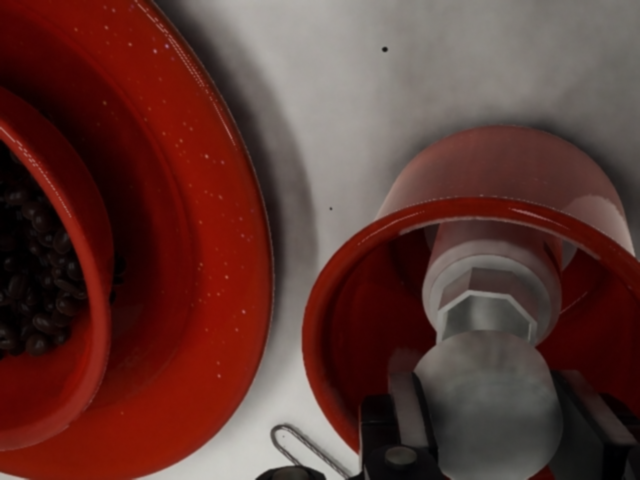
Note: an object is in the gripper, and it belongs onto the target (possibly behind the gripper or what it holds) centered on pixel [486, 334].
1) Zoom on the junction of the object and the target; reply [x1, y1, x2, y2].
[370, 200, 640, 470]
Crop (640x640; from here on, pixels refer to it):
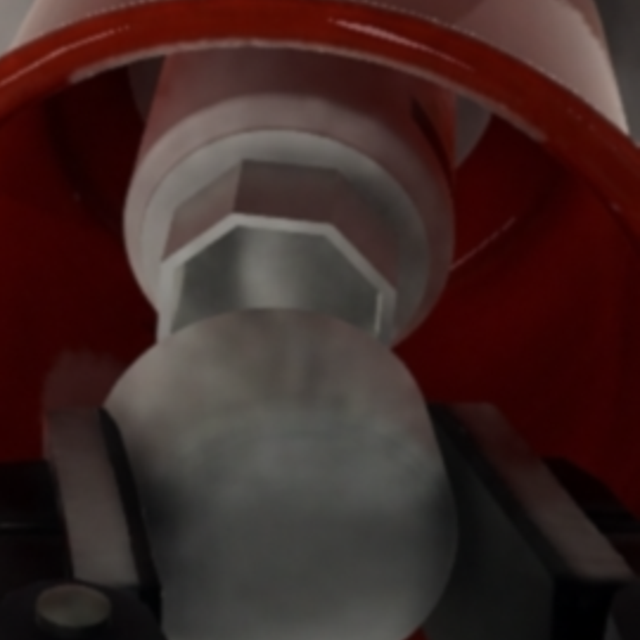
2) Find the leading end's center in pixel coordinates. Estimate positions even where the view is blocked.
x=259, y=455
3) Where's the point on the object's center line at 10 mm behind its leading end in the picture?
x=280, y=519
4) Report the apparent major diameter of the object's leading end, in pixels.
342
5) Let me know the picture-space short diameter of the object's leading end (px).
281
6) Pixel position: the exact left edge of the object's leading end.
x=91, y=448
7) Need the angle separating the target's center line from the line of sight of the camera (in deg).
33
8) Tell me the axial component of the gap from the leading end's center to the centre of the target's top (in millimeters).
24.3
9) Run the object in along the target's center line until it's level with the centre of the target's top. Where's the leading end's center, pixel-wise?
x=279, y=316
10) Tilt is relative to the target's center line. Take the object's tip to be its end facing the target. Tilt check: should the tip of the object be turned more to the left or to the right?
right
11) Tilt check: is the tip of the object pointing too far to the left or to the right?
left
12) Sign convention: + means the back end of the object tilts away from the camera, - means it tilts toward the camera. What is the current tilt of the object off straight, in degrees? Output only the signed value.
-4
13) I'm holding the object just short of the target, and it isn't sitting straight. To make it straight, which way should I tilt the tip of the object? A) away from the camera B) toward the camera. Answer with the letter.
B
